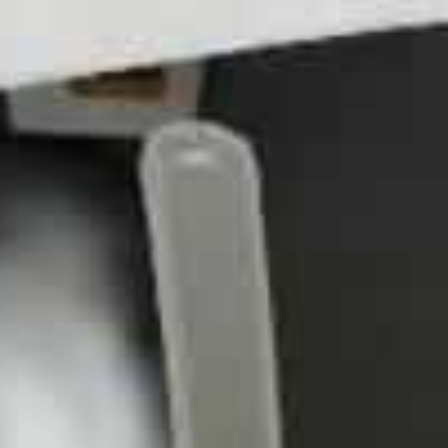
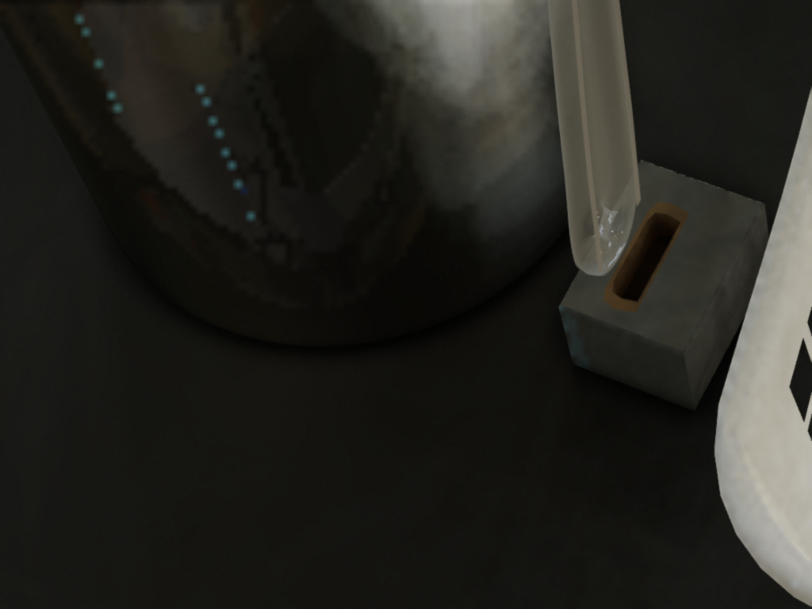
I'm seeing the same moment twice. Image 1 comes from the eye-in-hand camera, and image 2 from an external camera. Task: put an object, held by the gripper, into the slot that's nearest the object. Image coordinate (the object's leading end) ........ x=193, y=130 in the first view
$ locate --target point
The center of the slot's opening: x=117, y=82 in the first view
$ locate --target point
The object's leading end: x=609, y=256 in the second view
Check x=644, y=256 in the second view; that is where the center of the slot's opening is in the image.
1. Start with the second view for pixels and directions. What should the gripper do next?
Swing the object's tail end 4 degrees left and 4 degrees towards the camera, pivoting on its leading end. Move the object 8 mm right and 12 mm away from the camera. Then slide it straight in.
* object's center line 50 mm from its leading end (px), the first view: x=208, y=250
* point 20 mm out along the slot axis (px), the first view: x=128, y=126
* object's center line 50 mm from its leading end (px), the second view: x=595, y=114
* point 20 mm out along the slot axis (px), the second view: x=635, y=209
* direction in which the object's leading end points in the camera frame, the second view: [0.11, 0.56, 0.82]
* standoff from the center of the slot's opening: 22 mm
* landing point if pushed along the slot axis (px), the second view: x=620, y=307
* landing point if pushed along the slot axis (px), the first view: x=179, y=82
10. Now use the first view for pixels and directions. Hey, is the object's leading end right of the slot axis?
yes
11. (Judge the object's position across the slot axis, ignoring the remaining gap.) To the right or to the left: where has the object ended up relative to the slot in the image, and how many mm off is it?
To the right, 13 mm
